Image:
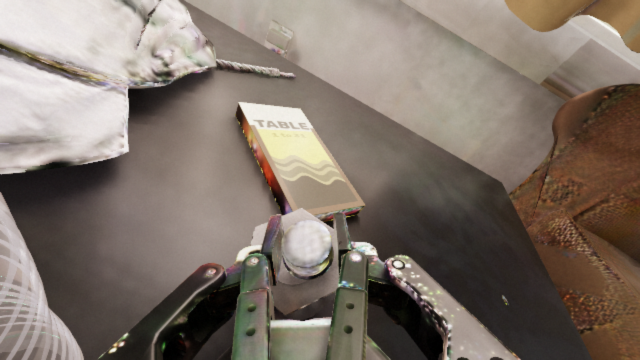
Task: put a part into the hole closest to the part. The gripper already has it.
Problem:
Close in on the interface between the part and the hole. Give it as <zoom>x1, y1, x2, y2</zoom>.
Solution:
<zoom>230, 170, 380, 320</zoom>
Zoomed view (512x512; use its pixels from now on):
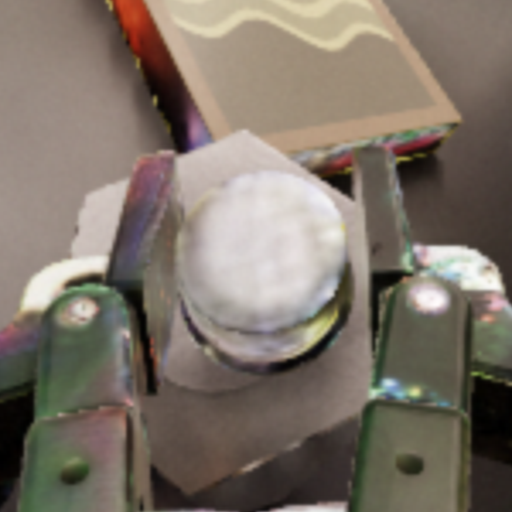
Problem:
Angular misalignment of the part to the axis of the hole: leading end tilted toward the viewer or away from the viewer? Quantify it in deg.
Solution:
toward, 6°
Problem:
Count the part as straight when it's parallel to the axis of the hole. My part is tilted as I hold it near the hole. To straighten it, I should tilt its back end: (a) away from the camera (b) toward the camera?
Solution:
b
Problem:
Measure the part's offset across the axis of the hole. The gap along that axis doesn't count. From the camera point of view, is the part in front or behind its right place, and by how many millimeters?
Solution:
In front, 4.5 mm
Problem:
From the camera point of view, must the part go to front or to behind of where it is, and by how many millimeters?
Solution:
To behind, 4.5 mm
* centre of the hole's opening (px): (218, 295)
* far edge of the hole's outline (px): (194, 212)
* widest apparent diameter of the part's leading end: 176 px
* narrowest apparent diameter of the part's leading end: 166 px
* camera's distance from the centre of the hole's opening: 18.6 cm
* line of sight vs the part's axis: 22°
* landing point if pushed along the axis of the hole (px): (270, 301)
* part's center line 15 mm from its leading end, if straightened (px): (261, 263)
